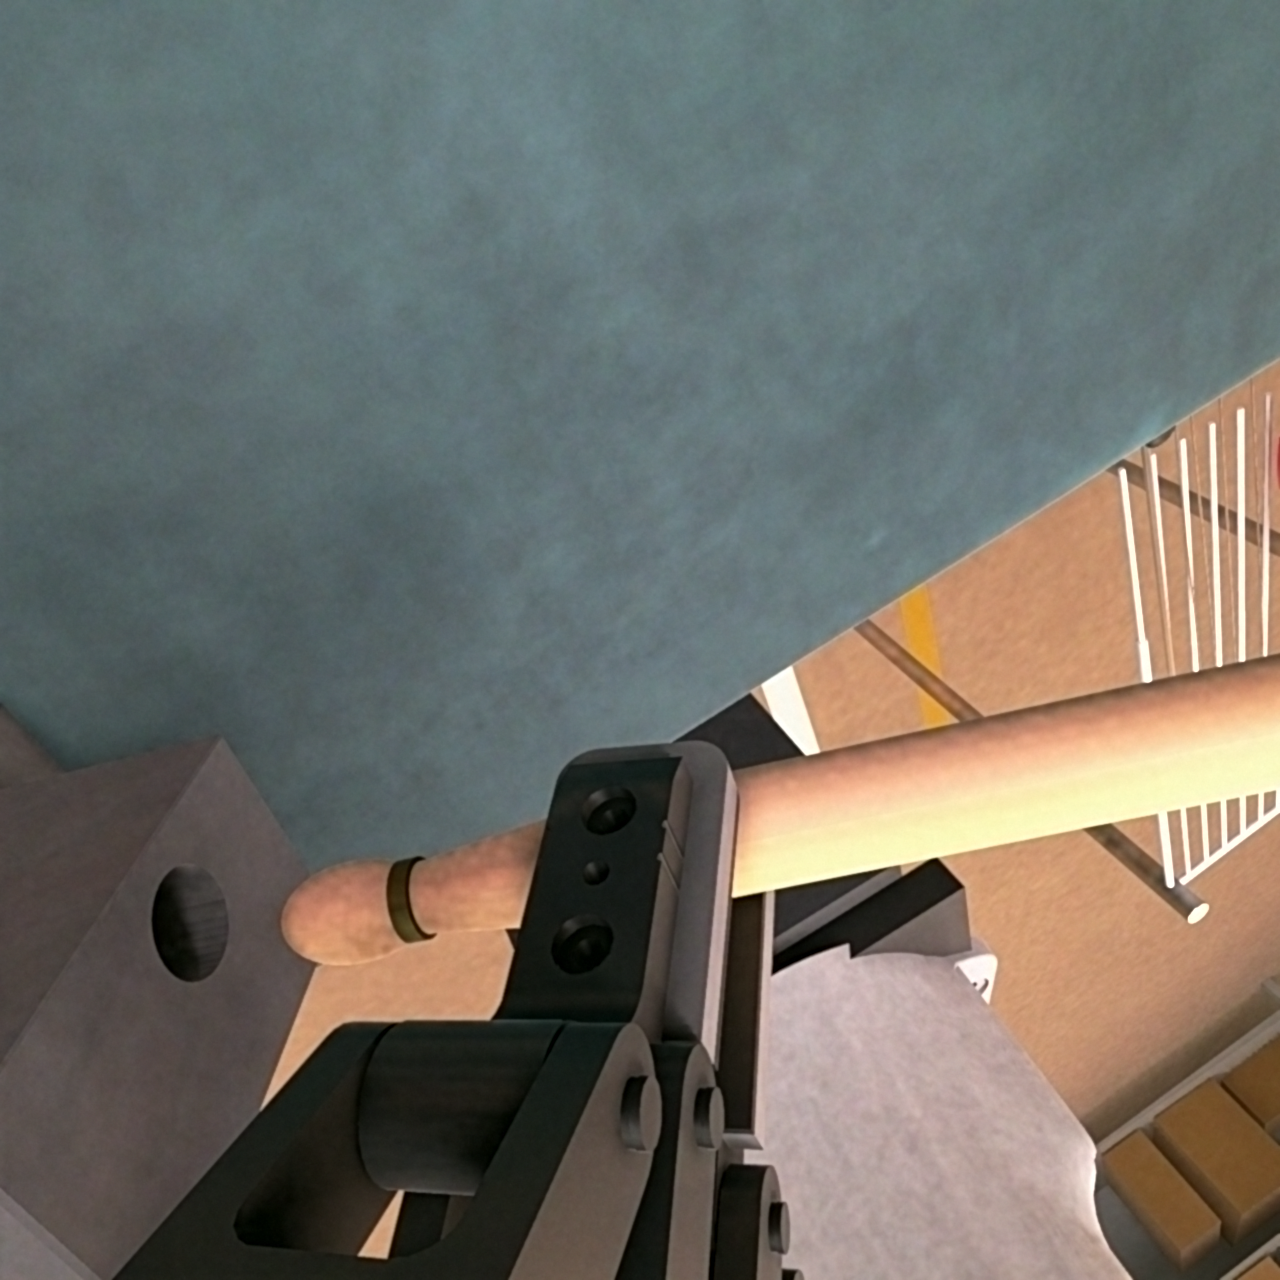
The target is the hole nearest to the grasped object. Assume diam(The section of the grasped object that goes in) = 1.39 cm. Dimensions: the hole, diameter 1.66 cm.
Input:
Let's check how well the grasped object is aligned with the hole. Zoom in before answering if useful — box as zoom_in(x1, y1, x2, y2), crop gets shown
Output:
zoom_in(50, 690, 640, 1280)
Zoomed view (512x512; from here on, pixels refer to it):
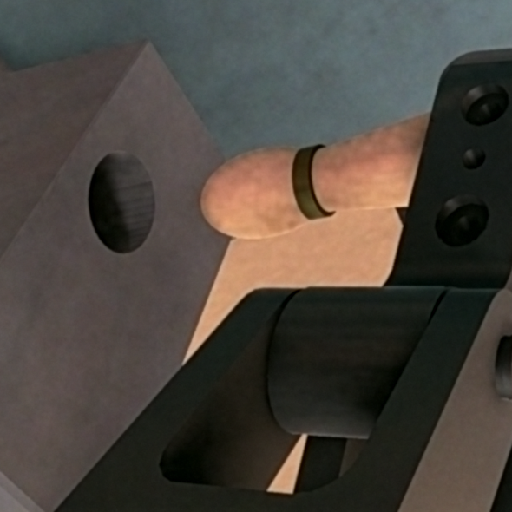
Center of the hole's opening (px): [123, 201]
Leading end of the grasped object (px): [206, 204]
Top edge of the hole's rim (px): [117, 150]
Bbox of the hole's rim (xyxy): [87, 150, 155, 253]
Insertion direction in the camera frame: [-0.95, 0.24, 0.18]
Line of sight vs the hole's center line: 53 deg
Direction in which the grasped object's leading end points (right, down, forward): [-0.96, 0.23, 0.17]
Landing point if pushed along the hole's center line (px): [124, 221]

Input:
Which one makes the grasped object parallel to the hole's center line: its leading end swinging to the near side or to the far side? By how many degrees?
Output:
1 deg to the far side

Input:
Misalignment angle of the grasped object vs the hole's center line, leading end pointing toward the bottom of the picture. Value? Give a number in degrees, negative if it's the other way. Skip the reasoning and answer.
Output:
0
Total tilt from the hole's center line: 1 deg
